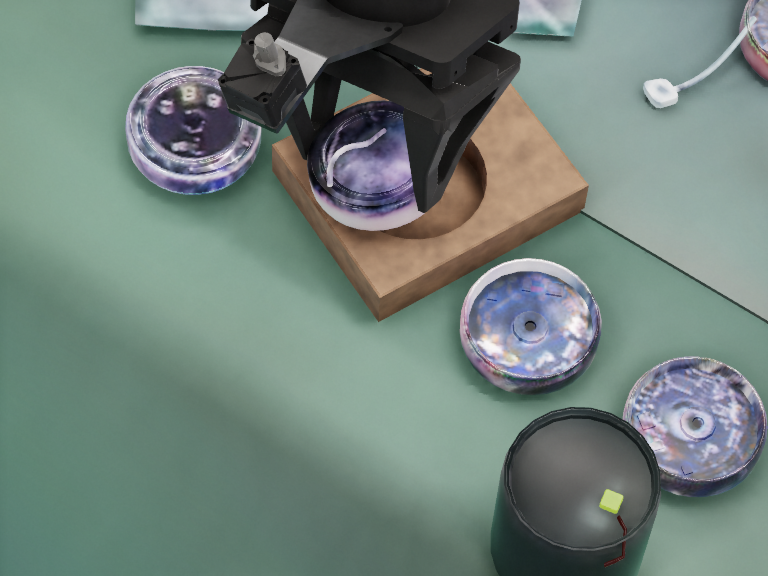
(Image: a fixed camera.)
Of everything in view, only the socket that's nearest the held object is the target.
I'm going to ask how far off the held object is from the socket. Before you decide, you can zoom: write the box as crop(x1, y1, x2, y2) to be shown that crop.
crop(180, 0, 590, 410)
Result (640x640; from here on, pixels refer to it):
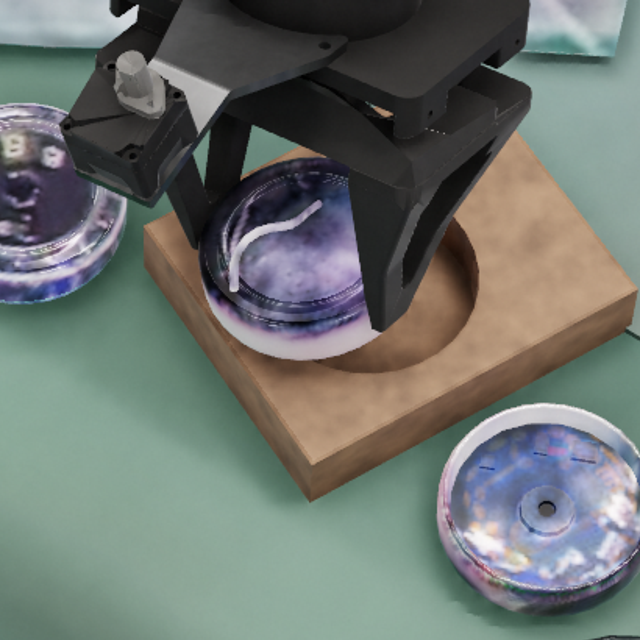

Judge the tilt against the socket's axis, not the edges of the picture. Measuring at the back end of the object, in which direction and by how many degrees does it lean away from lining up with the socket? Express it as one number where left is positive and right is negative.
+10°

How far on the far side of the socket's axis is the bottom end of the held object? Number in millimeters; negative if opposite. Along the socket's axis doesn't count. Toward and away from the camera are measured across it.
-5.9

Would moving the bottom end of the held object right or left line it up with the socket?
right

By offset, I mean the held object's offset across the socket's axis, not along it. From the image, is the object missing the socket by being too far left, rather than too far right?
Yes

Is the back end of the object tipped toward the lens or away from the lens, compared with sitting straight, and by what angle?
Away from the lens, 5°
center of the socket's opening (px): x=366, y=275
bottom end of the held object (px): x=312, y=274
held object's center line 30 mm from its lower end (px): x=298, y=213
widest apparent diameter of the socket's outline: 226 px
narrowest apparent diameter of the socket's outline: 193 px
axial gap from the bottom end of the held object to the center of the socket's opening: 8.4 mm
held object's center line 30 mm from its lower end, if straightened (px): x=315, y=220
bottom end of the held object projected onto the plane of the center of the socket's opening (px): x=312, y=289
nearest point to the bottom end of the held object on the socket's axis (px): x=367, y=260
